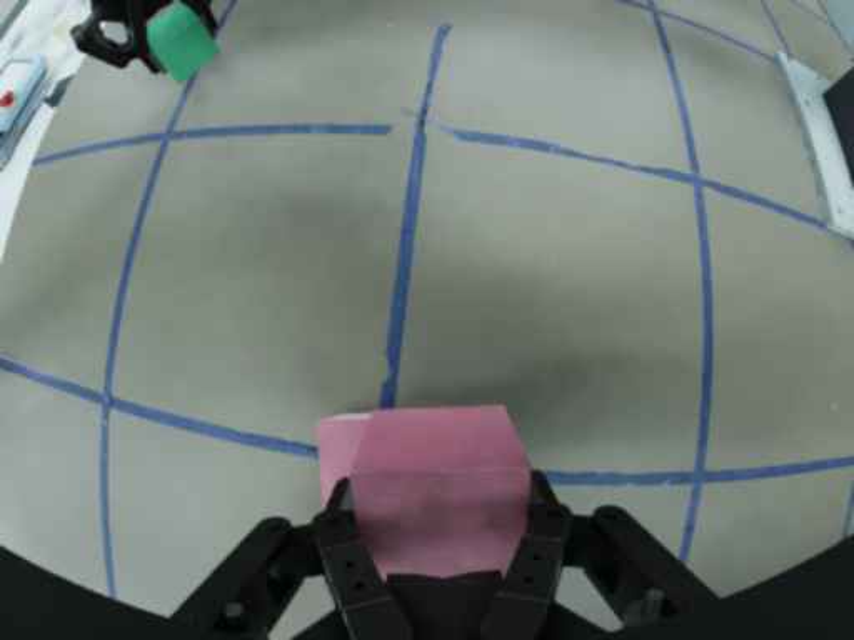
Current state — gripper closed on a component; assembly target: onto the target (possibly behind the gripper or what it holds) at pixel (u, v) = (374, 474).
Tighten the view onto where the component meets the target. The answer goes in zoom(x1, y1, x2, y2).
zoom(230, 190, 680, 640)
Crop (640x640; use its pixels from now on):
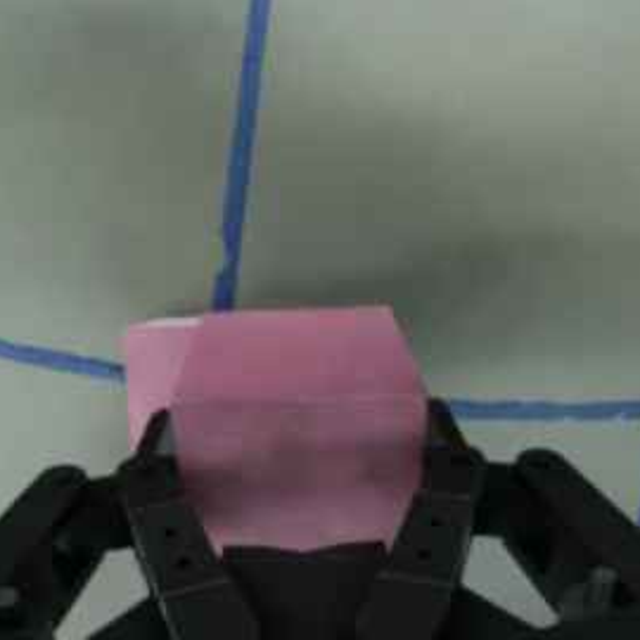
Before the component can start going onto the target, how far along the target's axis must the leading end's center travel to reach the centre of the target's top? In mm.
Can't tell exactly when looking along the axis: about 12 to 34 mm. A side view would settle it.
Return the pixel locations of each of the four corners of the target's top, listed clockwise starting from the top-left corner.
[120, 328], [279, 319], [291, 477], [135, 481]
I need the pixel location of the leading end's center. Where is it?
[298, 388]
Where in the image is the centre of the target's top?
[204, 405]
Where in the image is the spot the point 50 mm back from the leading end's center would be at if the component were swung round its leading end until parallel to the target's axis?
[301, 425]
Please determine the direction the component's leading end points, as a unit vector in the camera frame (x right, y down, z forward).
[0.01, -0.15, 0.99]
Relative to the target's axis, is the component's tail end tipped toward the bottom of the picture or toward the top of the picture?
down
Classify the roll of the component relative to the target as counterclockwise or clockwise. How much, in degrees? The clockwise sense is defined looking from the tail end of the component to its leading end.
clockwise, 2°
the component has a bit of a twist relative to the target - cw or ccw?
cw
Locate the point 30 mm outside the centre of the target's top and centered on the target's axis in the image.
[191, 424]
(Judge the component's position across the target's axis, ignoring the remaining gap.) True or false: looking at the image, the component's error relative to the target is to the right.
True
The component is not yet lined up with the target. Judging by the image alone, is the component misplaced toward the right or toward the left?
Toward the right
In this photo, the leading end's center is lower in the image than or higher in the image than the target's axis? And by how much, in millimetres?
higher, 9.8 mm
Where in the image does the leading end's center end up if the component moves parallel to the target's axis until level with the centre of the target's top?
[297, 380]
